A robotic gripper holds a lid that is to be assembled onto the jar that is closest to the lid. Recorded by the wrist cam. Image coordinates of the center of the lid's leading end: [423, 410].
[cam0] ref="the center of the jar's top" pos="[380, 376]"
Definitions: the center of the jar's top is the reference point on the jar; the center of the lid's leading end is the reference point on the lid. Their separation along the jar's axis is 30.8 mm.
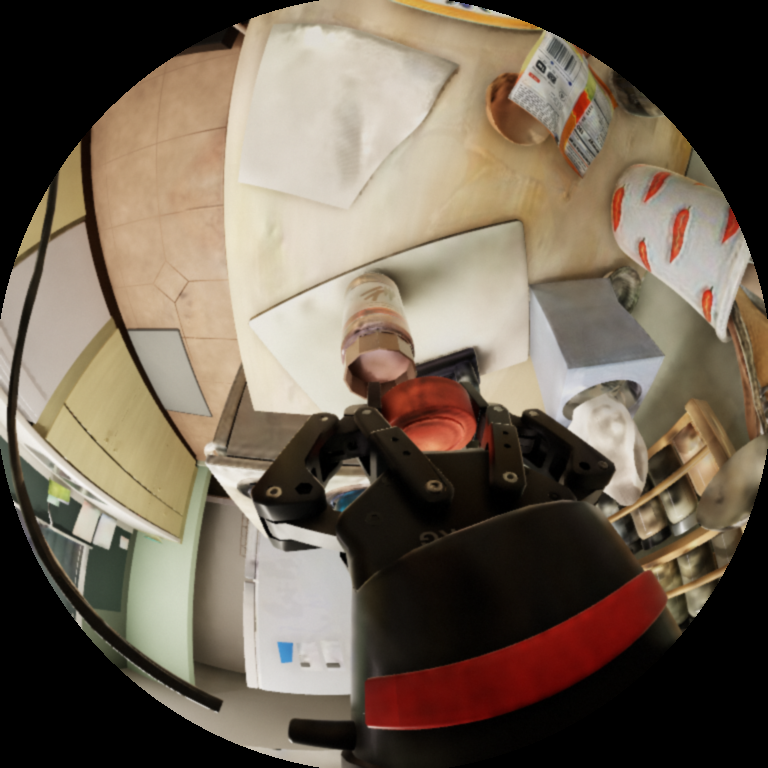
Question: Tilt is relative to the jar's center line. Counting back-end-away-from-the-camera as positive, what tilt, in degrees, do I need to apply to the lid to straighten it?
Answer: 2 degrees

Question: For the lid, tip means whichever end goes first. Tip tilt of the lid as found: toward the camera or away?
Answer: As found, the tip is tilted 2° away from the camera.
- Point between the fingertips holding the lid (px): [417, 393]
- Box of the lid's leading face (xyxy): [376, 376, 469, 436]
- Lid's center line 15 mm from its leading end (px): [427, 431]
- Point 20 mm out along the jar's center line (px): [382, 400]
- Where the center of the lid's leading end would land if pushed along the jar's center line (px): [415, 373]
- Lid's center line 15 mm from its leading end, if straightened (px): [428, 431]
